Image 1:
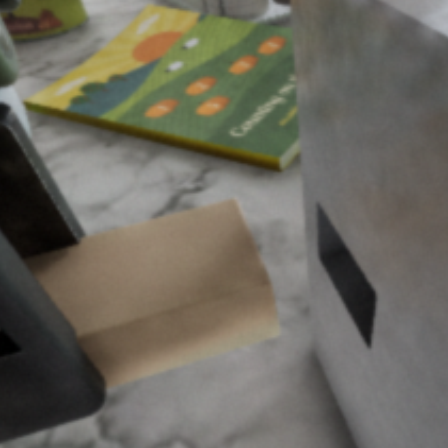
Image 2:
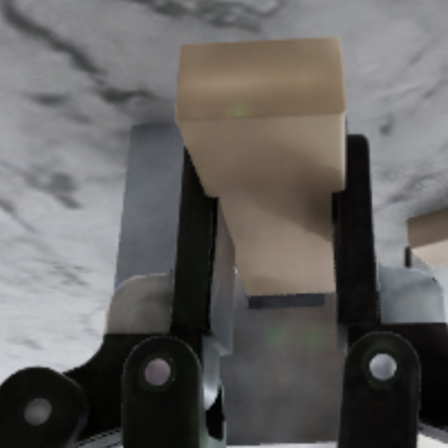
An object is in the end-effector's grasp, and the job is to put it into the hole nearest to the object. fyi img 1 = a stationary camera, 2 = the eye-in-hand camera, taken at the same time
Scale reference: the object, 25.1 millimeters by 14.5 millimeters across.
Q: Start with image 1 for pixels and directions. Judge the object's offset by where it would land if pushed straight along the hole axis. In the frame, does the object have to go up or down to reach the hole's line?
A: It has to go down in the frame.
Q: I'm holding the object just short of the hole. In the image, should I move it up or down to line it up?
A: down
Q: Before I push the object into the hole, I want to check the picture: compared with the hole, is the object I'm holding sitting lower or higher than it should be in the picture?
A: higher
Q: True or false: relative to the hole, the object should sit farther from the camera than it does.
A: False
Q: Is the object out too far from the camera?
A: Yes
